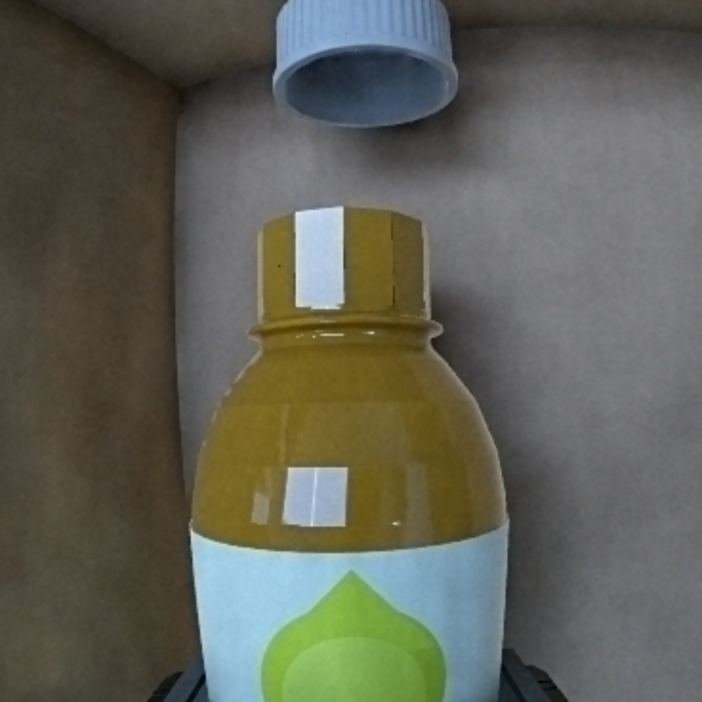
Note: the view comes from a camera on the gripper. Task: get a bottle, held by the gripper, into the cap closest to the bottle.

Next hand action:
Shift the bottle 6.1 mm right and 3.3 mm away from the camera. Then slide it straight in.
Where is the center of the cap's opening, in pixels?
[365, 91]
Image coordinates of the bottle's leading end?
[342, 232]
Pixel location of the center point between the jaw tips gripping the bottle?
[354, 688]
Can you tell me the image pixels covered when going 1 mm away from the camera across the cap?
2.0
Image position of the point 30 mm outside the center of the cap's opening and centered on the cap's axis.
[370, 207]
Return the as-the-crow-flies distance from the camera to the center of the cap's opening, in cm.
14.5 cm
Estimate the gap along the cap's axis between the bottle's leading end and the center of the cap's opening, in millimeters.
36.6 mm
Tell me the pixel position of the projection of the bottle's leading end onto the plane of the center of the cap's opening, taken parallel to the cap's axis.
[337, 85]
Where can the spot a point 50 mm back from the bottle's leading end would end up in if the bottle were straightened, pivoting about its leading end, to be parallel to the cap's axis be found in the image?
[350, 467]
